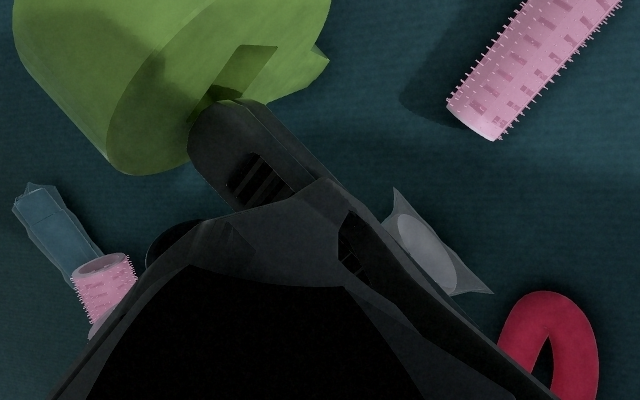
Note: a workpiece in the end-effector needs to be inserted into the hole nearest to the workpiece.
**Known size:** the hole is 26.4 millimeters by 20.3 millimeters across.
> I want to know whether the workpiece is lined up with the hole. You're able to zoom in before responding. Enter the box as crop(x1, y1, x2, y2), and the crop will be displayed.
crop(50, 0, 400, 350)
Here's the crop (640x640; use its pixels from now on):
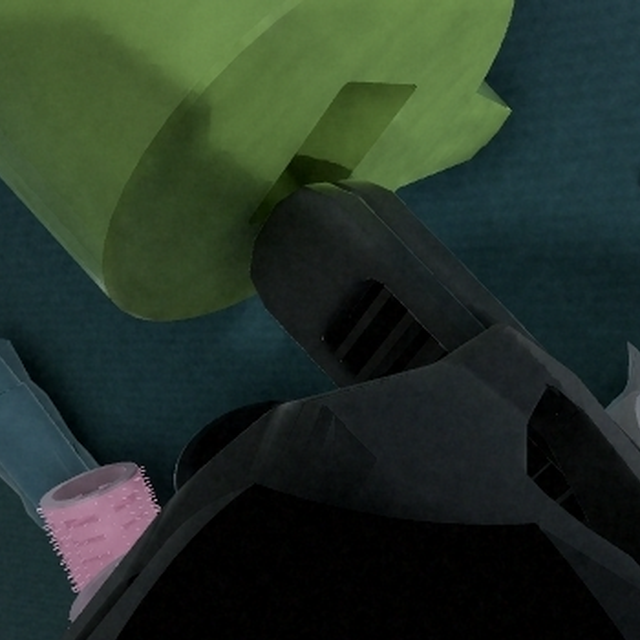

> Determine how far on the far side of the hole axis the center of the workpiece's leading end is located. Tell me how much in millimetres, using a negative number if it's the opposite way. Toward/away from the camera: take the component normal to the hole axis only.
-1

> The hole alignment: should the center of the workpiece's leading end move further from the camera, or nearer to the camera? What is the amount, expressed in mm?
further, 1 mm

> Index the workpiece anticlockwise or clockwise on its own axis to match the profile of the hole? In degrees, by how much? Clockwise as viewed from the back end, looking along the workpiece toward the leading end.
clockwise, 3 degrees

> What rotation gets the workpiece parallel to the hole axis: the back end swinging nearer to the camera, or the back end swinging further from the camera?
further

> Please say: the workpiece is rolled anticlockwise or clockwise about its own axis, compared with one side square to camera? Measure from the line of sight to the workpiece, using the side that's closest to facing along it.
anticlockwise

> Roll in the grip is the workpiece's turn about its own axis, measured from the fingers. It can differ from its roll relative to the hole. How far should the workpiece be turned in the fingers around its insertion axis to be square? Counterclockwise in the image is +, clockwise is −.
-8°
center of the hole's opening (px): (334, 153)
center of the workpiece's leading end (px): (297, 215)
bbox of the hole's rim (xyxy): [245, 81, 419, 225]
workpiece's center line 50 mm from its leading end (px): (535, 468)
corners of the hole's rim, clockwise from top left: (346, 81), (419, 84), (324, 208), (245, 225)
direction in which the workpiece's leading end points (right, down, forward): [-0.69, -0.72, 0.10]
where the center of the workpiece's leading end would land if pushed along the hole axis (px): (281, 198)
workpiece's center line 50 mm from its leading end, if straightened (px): (530, 470)
